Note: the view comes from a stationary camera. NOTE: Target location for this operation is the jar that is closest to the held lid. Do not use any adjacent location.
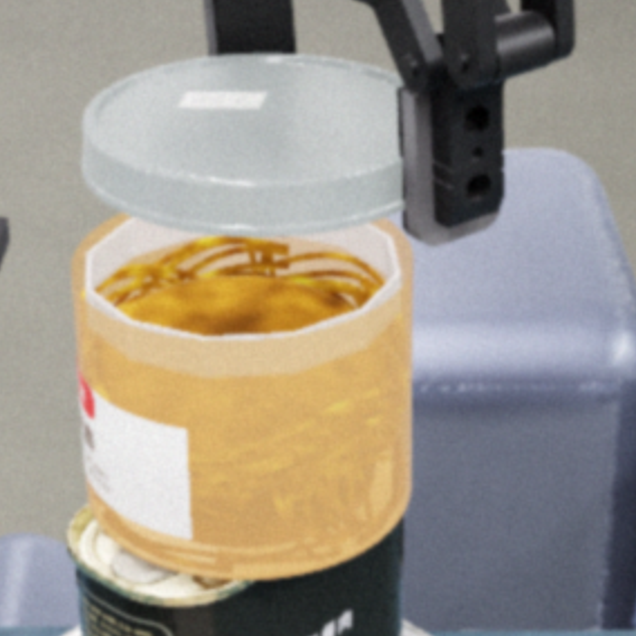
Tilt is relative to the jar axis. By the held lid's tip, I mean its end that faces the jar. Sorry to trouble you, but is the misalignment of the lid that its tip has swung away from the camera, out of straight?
No

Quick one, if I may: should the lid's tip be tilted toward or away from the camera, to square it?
Away

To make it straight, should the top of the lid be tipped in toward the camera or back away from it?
It should be tipped 2 degrees in toward the camera.

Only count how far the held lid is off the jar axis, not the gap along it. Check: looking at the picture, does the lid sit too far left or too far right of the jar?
Too far right
